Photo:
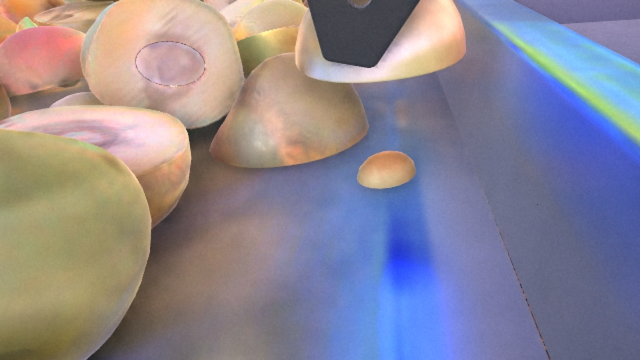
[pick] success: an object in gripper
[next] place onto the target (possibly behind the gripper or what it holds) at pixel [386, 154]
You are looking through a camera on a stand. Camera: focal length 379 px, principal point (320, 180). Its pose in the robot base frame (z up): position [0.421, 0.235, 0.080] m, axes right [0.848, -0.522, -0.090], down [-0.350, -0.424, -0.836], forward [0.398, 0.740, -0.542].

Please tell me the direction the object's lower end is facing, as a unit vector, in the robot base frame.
[0.02, -0.01, -1.00]

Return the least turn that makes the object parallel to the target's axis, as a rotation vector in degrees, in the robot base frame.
[1, 1, 0]

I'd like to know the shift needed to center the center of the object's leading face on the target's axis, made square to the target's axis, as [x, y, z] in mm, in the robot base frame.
[-0.6, -6.3, 0.0]

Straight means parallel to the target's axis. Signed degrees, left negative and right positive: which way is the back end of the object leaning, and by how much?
-2°

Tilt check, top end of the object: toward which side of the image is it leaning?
Left

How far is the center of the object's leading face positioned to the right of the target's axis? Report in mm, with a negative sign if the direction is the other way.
-3.5

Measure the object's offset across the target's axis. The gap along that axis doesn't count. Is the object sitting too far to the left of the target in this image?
Yes

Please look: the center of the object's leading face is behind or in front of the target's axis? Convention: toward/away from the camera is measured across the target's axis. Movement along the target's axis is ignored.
Behind
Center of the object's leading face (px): (376, 55)
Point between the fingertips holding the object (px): (356, 40)
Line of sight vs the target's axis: 60°
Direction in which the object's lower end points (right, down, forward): [0.12, 0.83, 0.54]
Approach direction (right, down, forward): [0.09, 0.84, 0.54]
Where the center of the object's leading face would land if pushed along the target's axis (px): (377, 148)
